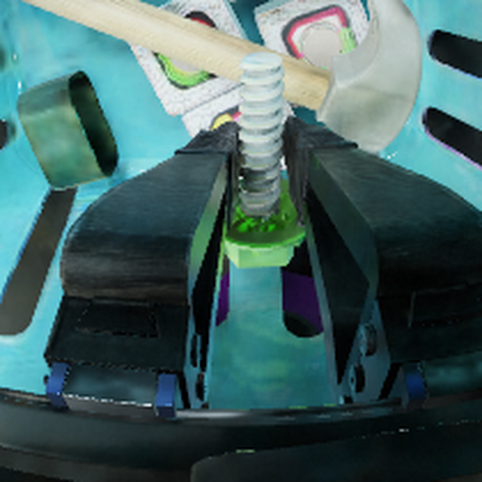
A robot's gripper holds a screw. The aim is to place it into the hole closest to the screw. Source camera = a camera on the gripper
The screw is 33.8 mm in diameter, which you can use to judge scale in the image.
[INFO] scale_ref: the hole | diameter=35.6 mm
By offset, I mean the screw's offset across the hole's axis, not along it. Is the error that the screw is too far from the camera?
No
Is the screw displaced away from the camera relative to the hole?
No
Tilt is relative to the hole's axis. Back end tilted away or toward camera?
toward
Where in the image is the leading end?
(259, 241)
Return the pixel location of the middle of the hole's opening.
(267, 342)
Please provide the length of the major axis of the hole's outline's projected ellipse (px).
95 px
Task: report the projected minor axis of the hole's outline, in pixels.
62 px
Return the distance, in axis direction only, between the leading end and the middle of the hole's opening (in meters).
0.057 m
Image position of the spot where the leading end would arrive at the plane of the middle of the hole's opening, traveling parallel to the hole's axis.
(258, 367)
